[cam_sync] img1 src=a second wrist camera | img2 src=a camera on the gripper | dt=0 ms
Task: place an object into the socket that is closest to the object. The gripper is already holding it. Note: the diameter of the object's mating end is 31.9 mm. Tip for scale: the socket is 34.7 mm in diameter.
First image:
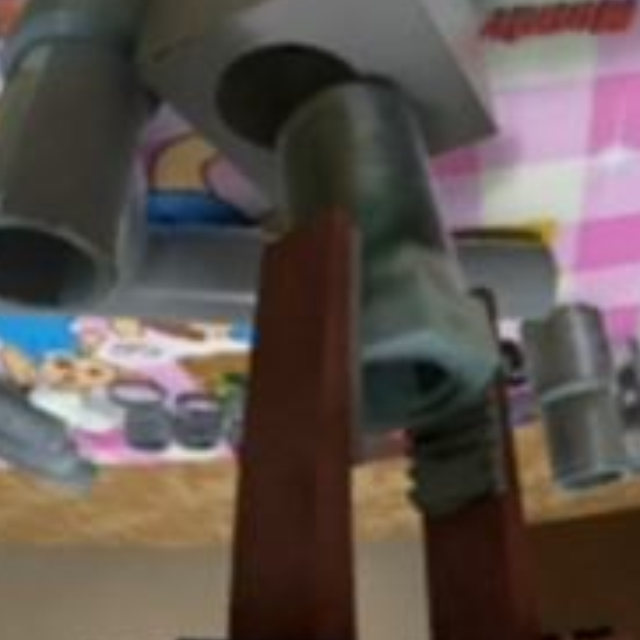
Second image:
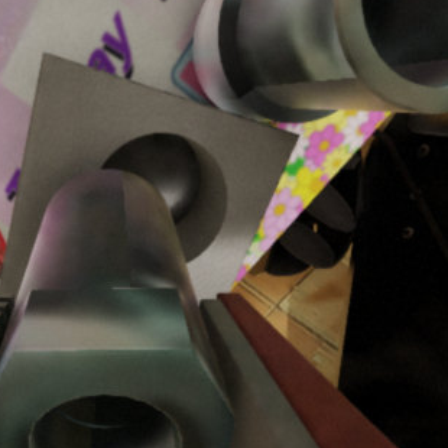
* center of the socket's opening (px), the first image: (290, 101)

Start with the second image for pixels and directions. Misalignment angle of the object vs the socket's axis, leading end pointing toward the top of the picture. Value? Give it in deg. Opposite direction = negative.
+8

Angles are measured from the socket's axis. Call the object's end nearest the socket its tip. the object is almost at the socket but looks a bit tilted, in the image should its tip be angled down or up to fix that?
its tip should be angled down.
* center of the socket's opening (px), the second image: (158, 206)
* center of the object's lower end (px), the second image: (107, 235)
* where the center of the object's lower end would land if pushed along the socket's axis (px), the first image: (346, 116)
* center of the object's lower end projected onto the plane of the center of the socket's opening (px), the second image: (108, 227)
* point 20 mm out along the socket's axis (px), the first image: (288, 169)
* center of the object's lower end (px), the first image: (347, 139)
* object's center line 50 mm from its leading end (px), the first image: (384, 323)
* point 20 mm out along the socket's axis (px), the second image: (167, 227)
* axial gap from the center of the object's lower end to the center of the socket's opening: 7 mm

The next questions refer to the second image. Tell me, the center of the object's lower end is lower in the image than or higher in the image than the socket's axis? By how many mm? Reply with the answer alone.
lower, 5 mm

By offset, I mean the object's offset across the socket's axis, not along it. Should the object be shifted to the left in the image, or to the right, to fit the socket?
It should be shifted to the right.

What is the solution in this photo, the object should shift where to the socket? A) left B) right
B
